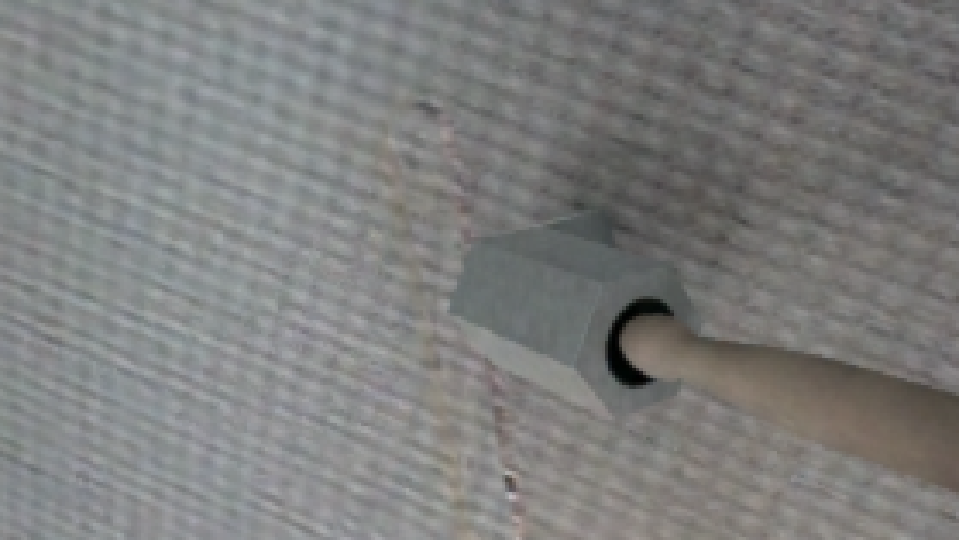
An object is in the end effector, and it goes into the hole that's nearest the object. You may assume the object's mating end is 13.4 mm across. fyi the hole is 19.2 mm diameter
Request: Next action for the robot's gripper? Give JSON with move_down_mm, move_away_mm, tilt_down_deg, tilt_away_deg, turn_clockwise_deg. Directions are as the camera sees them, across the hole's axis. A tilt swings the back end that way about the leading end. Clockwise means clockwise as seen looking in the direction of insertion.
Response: {"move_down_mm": 0.4, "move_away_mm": 5.5, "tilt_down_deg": 2, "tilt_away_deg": -1, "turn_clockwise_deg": 0}
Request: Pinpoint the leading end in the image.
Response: (628, 335)
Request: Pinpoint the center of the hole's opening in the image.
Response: (643, 342)
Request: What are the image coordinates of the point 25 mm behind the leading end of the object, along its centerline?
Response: (709, 362)
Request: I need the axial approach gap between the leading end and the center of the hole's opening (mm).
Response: 0.8
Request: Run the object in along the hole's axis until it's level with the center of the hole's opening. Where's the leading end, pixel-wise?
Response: (625, 334)
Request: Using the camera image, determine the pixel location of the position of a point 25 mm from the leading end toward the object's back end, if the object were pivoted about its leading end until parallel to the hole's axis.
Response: (707, 365)
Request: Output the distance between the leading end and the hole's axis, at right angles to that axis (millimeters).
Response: 5.5
